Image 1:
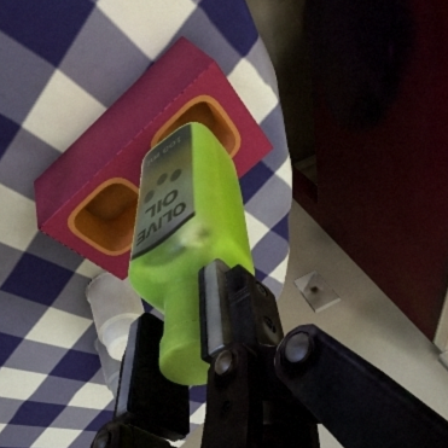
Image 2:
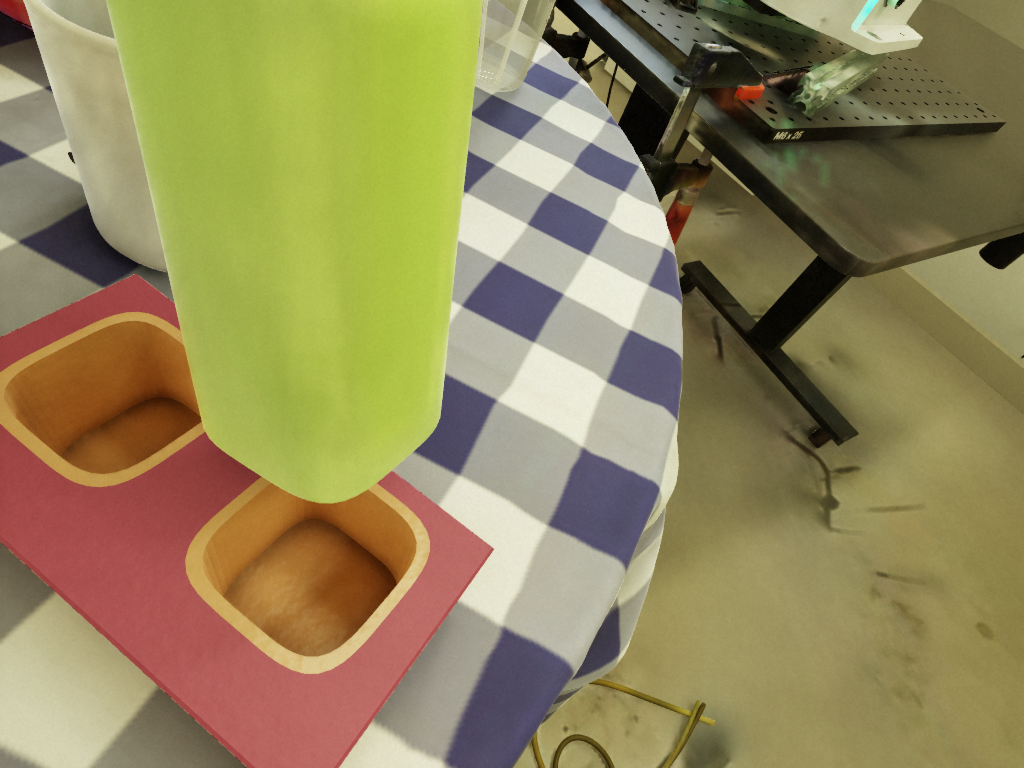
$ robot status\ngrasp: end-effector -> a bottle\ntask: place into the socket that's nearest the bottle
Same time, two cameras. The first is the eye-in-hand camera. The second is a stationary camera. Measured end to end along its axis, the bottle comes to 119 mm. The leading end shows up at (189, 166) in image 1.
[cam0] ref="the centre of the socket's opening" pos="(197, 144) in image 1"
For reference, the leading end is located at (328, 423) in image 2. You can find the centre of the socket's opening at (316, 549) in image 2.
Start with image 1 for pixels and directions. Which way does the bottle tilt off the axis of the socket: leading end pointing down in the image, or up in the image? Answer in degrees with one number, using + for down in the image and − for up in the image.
-1
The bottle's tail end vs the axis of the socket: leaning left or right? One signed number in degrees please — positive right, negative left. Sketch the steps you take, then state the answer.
Leading end at (189, 166)
50 mm back along its center line: (195, 224)
If it were straight, that would be at (226, 219)
The difference has a component of 30.0 px left
At about 2.3 px/mm, that's 30.0 / 2.3 = 13.0 mm
Its tail end leans asin(13.0 / 50) = 15° that way, so its leading end points right
Answer: -15
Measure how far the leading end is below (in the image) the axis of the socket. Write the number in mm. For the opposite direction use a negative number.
-4.9
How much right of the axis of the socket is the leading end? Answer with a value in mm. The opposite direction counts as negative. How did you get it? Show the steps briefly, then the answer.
Leading end at (189, 166), socket at (197, 144)
Gap along the axis ≈ 32.0 mm
Pushed straight in, it lands at (172, 140)
Its miss has a component of 25.4 px left
Scale that way ≈ 1.7 px/mm
Offset = 25.4 / 1.7 = 14.9 mm
Answer: -14.9
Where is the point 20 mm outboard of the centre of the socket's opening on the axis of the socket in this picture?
(209, 159)
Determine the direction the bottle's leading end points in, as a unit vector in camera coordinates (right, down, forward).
[-0.12, -0.68, 0.72]
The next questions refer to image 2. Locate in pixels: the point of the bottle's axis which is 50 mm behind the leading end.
(318, 195)
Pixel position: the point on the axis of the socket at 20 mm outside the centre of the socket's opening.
(317, 514)
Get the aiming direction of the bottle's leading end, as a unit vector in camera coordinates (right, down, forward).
[-0.17, 0.78, 0.61]
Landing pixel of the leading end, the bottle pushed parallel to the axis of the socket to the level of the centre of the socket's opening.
(324, 489)
